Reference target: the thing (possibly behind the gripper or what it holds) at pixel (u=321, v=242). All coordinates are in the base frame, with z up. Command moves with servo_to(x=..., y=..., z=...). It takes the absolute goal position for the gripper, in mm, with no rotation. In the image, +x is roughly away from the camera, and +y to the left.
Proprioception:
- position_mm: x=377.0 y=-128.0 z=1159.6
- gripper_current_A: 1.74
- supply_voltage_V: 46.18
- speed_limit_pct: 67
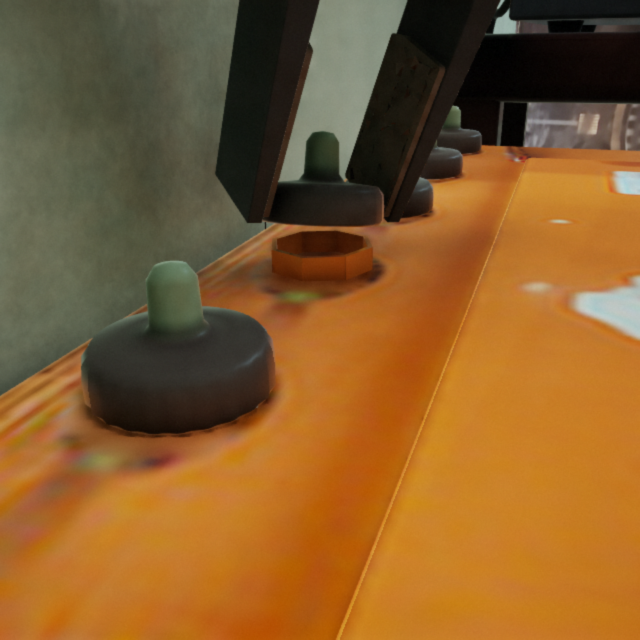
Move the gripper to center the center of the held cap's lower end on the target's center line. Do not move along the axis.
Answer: servo_to(x=376.8, y=-128.3, z=1159.6)
